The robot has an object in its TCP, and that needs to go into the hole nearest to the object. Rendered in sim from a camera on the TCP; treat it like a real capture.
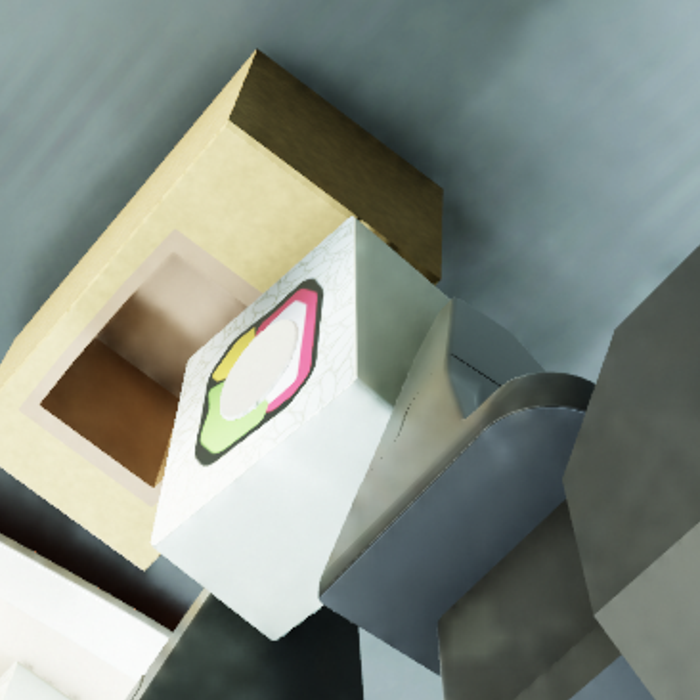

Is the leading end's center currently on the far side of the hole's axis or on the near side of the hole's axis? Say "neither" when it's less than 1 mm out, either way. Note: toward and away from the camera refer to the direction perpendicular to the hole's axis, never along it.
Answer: near side
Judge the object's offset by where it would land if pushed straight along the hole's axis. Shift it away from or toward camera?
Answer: Away
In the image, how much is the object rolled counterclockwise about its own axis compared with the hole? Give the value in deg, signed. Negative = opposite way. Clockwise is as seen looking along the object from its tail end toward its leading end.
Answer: -6
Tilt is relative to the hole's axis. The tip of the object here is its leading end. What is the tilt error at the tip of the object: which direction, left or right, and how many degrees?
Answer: Left, 5°
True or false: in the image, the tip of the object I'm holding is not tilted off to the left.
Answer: False
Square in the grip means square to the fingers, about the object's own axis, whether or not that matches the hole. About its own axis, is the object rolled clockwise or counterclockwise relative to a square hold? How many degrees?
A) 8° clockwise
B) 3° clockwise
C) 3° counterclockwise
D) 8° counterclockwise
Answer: A
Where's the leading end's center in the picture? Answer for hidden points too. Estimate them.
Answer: (319, 331)
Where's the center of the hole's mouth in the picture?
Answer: (162, 374)
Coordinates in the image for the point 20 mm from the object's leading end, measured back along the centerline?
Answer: (315, 421)
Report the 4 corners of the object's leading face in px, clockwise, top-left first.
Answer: (187, 359), (354, 212), (456, 301), (286, 440)
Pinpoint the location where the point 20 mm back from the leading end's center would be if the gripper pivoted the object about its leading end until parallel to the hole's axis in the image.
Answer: (303, 420)
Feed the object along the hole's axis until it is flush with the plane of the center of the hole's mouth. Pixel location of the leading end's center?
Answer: (321, 317)
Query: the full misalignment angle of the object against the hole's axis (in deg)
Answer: 5°
